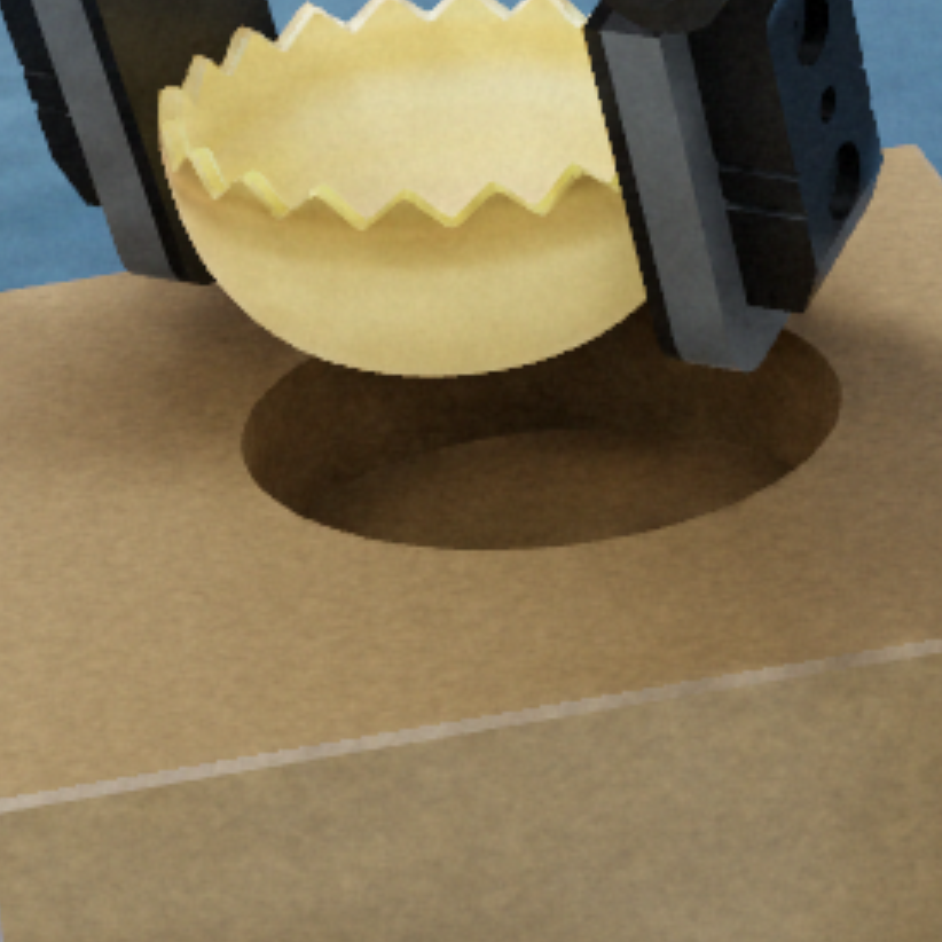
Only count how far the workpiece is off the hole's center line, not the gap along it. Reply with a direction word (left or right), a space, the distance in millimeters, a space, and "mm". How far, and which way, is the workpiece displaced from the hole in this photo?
left 6 mm
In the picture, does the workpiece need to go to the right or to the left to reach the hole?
It needs to go to the right.
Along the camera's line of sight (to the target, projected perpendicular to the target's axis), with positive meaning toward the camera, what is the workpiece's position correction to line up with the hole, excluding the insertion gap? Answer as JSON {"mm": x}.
{"mm": 15}
